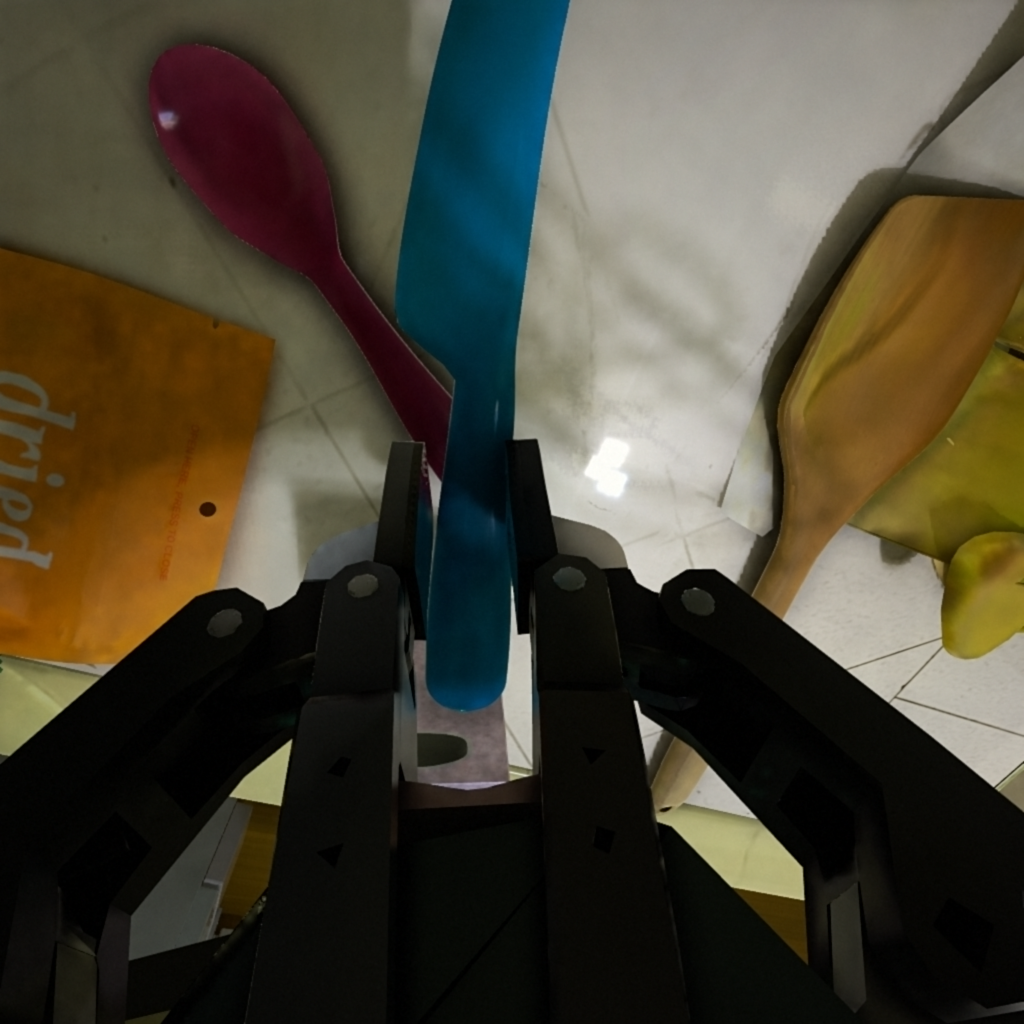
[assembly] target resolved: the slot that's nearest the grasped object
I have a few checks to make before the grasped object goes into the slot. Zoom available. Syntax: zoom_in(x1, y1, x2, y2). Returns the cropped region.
zoom_in(300, 500, 660, 860)
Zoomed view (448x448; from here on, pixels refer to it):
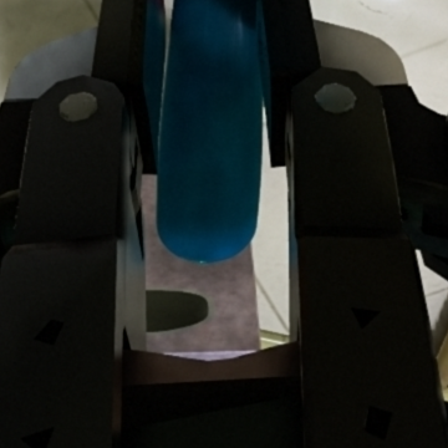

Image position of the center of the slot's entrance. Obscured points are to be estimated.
(150, 310)

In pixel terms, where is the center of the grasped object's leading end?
(206, 257)

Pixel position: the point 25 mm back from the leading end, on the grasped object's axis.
(210, 178)

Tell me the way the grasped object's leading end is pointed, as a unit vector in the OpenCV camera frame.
[-0.08, 0.85, 0.52]

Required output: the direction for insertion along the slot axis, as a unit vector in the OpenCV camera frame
[-0.07, 0.88, 0.48]

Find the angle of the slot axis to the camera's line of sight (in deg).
39

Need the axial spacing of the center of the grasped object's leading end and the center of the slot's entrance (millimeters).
13

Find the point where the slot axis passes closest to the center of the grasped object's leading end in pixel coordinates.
(150, 272)

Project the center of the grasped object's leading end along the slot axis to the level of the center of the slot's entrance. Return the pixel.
(204, 295)

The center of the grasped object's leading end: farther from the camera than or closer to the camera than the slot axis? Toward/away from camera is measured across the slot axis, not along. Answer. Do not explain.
Farther

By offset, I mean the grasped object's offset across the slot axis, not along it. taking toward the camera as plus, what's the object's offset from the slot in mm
-4 mm

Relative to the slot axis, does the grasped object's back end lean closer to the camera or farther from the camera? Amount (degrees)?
3 deg closer

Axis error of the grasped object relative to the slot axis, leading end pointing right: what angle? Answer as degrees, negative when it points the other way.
0

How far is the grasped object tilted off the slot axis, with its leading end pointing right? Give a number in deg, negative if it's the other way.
0
